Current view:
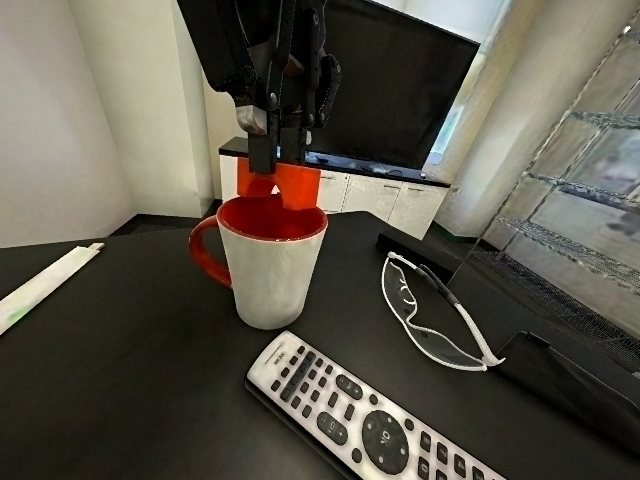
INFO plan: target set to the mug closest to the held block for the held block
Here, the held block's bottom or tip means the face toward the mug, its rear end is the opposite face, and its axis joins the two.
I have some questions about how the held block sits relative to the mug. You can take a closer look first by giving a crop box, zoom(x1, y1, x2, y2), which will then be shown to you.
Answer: zoom(210, 130, 390, 310)
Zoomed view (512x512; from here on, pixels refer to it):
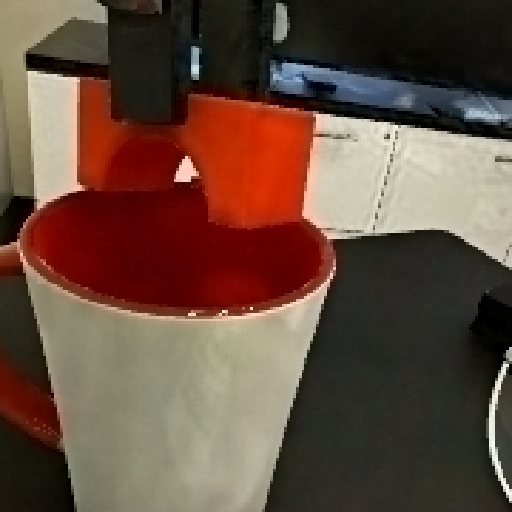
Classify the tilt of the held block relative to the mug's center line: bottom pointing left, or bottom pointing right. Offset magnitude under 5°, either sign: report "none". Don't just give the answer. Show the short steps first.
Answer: Bottom at (188, 203)
30 mm back along its center line: (196, 94)
If it were straight, that would be at (193, 96)
The difference has a component of 3.0 px right
At about 3.82 px/mm, that's 3.0 / 3.82 = 0.8 mm
Its rear end leans asin(0.8 / 30) = 2° that way, so its bottom points left
Answer: none
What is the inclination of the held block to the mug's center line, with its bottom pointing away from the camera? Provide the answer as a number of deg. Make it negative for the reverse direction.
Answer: -12
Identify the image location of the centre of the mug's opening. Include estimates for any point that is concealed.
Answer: (187, 233)
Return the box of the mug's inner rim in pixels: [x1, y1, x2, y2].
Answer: [32, 182, 324, 306]
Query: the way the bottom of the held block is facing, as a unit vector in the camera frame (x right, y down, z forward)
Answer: [-0.14, 0.94, 0.32]
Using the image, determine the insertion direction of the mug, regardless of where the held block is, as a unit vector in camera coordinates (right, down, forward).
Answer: [-0.16, 0.84, 0.51]
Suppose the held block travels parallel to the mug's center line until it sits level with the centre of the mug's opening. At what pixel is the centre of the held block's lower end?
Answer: (186, 233)
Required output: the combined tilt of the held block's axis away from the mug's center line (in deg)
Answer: 12°
